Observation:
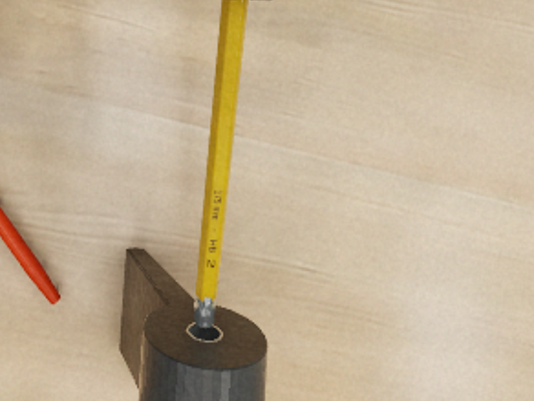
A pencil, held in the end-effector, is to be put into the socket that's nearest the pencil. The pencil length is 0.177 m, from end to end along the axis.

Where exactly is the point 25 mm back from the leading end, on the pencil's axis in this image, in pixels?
[209, 265]

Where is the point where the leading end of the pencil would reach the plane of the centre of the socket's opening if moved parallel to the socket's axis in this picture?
[203, 332]

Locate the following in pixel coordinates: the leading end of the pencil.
[204, 319]

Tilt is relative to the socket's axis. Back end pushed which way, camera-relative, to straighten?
Away from the camera.

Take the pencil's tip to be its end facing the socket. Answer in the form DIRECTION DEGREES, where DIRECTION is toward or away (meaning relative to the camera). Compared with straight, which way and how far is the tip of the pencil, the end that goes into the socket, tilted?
away 21

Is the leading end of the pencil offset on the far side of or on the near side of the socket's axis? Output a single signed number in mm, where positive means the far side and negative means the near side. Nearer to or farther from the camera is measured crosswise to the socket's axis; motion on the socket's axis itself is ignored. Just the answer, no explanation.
-1

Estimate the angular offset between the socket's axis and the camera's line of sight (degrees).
63

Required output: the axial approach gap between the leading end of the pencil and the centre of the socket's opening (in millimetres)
5

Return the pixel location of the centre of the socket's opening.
[204, 331]

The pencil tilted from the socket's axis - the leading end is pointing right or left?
left

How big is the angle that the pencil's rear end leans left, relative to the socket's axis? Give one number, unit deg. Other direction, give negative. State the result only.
-2
